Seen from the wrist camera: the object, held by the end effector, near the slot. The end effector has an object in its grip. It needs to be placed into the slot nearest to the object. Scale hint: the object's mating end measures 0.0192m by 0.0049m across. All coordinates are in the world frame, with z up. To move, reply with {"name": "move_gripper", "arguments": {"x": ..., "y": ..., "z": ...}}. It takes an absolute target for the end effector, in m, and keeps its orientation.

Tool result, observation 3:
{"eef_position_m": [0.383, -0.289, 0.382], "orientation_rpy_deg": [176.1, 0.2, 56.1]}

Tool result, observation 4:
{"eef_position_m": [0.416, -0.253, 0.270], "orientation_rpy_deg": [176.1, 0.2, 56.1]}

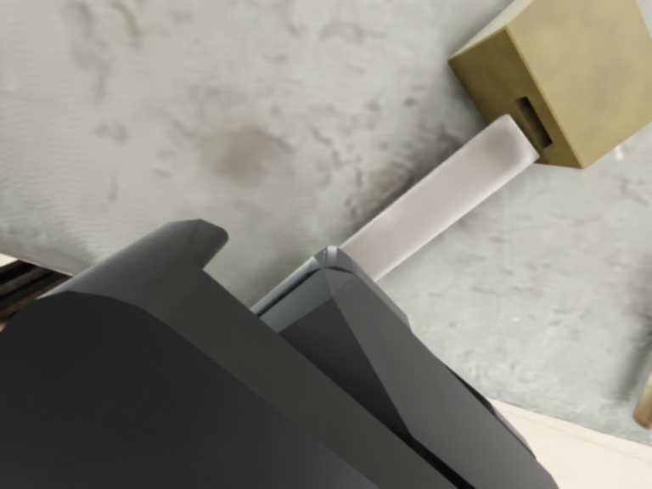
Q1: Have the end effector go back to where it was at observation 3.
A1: {"name": "move_gripper", "arguments": {"x": 0.383, "y": -0.289, "z": 0.382}}
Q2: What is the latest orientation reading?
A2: [176.1, 0.2, 56.1]
